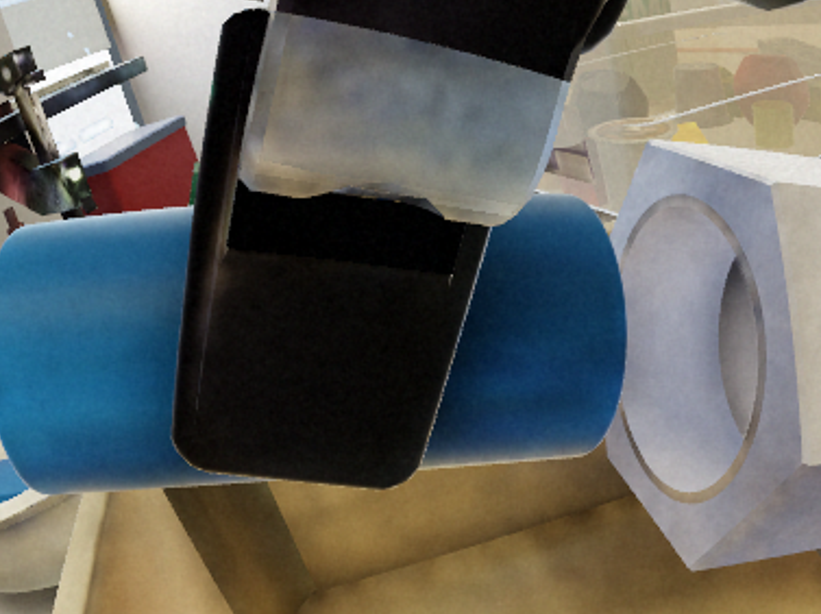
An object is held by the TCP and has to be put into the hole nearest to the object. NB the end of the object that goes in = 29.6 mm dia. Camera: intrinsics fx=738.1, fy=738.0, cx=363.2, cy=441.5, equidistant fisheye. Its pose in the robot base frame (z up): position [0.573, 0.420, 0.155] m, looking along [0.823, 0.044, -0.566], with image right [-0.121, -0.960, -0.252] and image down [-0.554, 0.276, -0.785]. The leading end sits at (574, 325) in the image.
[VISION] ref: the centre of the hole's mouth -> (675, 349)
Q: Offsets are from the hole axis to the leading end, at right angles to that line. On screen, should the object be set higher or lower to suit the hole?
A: lower
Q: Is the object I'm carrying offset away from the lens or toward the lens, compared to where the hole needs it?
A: It's offset toward the lens.
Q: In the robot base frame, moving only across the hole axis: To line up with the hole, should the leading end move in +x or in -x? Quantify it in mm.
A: -x, 0.1 mm
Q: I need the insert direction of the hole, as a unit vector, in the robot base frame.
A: [0.00, -0.97, -0.25]
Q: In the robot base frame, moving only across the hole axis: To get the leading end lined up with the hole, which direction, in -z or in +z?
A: -z
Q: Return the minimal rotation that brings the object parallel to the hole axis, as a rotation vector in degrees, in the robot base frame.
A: [0, 0, 1]
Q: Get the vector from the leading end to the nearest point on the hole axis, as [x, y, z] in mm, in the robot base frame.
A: [-0.1, 0.9, -3.4]
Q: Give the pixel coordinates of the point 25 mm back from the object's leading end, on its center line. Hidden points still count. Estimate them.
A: (353, 335)
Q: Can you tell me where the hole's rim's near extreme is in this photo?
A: (758, 350)
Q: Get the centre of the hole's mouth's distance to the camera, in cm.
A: 9.2 cm
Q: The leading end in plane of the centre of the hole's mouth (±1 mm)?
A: No
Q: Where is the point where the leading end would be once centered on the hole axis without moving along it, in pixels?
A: (571, 353)
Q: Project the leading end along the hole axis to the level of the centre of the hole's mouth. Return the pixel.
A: (680, 322)
